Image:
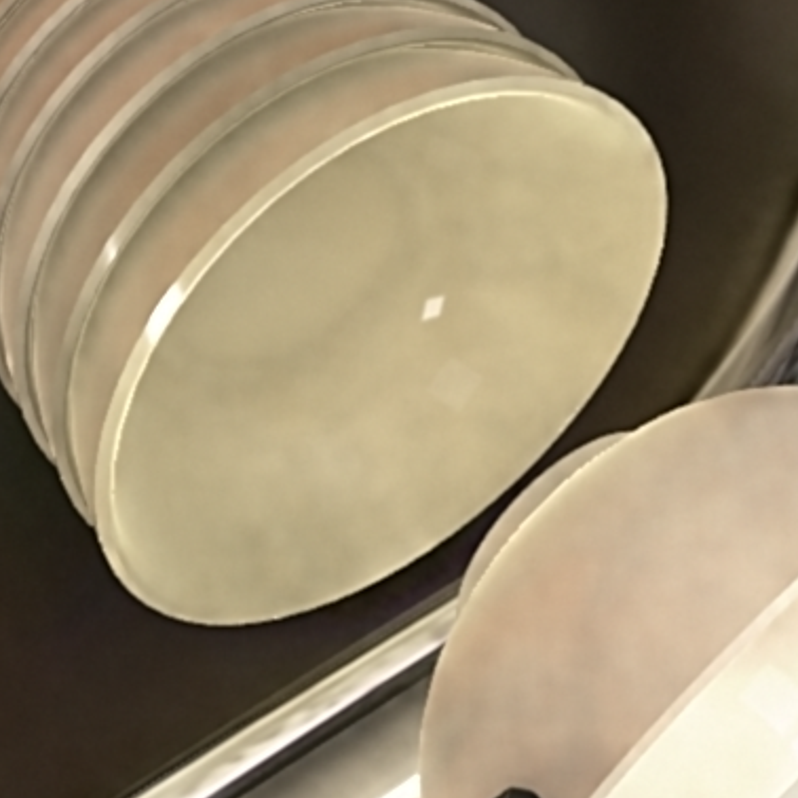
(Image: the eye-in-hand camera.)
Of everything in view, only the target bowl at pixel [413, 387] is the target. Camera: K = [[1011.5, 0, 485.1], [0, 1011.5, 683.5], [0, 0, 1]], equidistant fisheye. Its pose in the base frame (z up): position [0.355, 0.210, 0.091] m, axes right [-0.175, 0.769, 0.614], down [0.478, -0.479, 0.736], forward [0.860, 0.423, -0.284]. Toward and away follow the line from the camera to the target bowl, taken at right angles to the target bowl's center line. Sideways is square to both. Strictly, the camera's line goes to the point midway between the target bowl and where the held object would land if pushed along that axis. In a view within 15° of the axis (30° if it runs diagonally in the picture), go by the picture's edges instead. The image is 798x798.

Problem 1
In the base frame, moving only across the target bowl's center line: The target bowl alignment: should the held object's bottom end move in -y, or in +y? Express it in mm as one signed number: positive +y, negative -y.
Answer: -13.9

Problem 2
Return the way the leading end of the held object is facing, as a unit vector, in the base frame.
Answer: [0.12, 0.01, -0.99]

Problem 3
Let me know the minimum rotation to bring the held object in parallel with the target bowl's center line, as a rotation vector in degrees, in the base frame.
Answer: [0, 7, 0]

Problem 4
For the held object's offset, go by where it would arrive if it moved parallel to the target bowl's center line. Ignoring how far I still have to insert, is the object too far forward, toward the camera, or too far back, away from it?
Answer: It's too far back.

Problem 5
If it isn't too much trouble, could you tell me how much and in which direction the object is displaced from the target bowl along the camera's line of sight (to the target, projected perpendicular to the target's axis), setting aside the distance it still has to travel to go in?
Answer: 23.7 mm away from the camera

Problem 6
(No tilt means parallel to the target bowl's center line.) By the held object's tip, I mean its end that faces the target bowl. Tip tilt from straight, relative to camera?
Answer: 6° away from the camera.

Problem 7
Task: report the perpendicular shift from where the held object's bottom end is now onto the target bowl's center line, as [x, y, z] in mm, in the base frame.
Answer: [-19.2, -13.9, 0.0]

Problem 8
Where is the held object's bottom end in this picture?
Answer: (565, 545)

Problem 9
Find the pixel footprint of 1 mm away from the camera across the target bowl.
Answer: 3.1

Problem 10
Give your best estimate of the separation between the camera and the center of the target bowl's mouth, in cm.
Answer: 17.2 cm

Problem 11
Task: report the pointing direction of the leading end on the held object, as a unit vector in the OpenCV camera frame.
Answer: [-0.63, -0.67, 0.39]

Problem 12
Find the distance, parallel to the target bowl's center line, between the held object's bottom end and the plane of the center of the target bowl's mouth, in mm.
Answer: 30.7 mm

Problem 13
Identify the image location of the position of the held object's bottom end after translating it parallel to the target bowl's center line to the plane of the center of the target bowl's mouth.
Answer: (460, 433)
